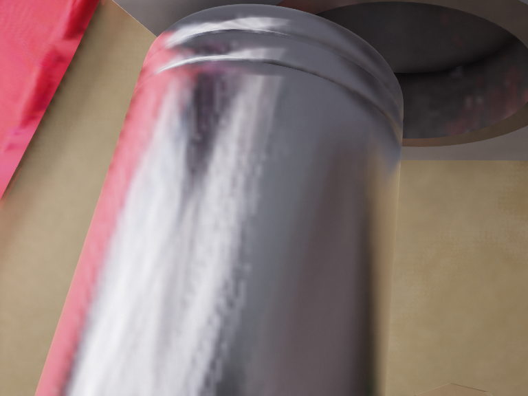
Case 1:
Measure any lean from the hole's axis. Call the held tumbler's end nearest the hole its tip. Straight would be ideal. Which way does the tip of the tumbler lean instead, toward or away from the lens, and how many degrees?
Away from the lens, 8°

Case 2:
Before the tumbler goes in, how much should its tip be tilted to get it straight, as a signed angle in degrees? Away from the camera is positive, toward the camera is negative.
-8°

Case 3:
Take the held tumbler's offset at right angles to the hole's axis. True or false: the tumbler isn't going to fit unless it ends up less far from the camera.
False

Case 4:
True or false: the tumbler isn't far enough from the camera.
True

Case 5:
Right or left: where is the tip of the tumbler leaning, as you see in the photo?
left

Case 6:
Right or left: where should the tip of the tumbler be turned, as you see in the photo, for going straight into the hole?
right

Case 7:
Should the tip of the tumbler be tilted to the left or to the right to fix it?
The tip should be tilted to the right.

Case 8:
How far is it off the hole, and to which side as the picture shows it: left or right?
29.2 mm to the left

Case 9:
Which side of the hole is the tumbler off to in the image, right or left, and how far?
Left, 29.2 mm
